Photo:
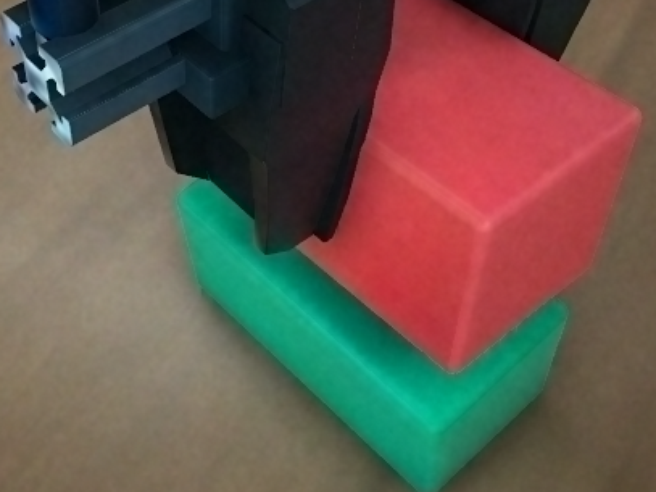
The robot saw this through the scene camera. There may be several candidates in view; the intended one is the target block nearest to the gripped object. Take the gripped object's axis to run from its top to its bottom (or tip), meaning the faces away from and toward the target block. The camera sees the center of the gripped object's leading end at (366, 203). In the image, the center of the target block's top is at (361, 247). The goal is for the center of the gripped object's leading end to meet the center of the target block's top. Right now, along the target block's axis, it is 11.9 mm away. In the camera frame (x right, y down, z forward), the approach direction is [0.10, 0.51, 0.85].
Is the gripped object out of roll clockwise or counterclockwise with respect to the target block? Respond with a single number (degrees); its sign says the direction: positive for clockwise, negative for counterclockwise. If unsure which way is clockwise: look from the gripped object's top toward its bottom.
1
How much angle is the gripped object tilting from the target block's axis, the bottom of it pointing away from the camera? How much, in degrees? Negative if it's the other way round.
-9
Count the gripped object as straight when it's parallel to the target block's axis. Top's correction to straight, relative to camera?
9° toward the camera.
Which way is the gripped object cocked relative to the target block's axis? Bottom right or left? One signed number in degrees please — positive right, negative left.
-4
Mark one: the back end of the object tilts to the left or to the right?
right
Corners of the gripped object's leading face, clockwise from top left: (166, 145), (301, 66), (593, 268), (452, 382)
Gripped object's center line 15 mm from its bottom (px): (373, 128)
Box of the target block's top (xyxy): [169, 95, 575, 435]
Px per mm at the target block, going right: 6.2
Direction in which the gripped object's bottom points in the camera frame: [0.03, 0.64, 0.77]
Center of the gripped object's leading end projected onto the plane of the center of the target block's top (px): (366, 246)
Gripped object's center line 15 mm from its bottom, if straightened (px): (367, 140)
